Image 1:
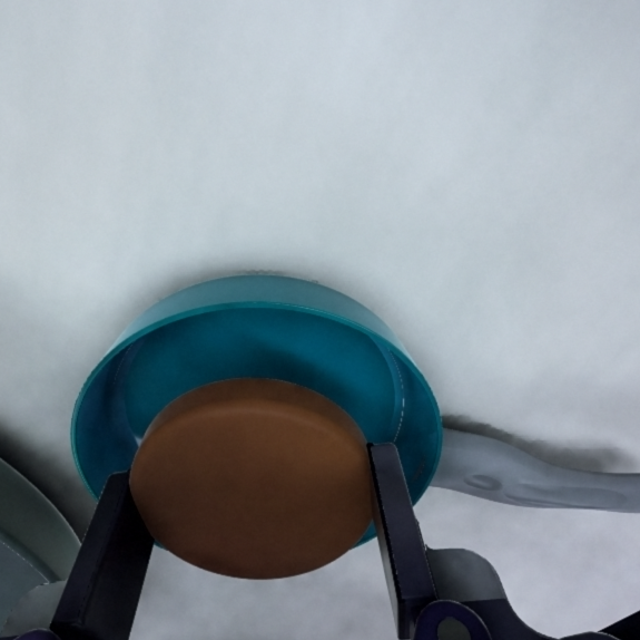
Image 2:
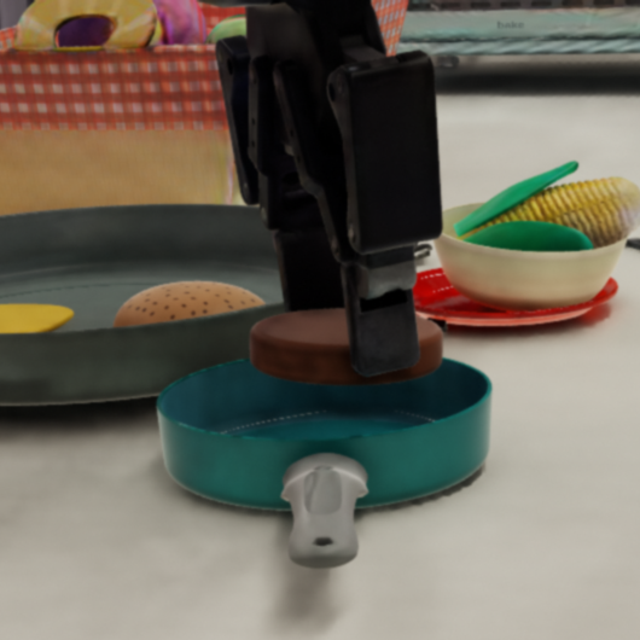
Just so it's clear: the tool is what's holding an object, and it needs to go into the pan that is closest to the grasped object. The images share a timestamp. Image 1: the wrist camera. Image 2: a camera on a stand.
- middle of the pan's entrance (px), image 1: (259, 467)
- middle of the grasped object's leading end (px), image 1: (256, 470)
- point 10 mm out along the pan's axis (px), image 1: (259, 493)
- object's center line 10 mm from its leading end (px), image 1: (254, 497)
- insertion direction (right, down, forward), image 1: [-0.02, -0.55, 0.83]
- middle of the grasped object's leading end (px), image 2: (345, 365)
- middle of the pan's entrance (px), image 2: (323, 391)
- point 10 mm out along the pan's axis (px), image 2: (321, 363)
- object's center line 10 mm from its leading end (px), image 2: (345, 336)
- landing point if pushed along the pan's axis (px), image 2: (346, 389)
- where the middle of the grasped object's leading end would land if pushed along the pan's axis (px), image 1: (257, 448)
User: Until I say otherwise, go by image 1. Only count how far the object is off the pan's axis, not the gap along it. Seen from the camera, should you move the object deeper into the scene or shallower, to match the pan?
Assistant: Deeper
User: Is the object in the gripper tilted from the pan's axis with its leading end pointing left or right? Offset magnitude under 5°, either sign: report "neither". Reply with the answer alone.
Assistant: neither
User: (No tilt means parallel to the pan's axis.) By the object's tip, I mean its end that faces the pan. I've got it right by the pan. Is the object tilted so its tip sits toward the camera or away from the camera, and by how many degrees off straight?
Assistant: Tip away from the camera, 3°
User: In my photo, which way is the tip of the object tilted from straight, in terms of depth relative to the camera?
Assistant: Away from the camera
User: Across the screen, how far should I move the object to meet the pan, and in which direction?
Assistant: 0.9 mm to the right
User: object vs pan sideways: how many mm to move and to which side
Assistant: 0.9 mm, right
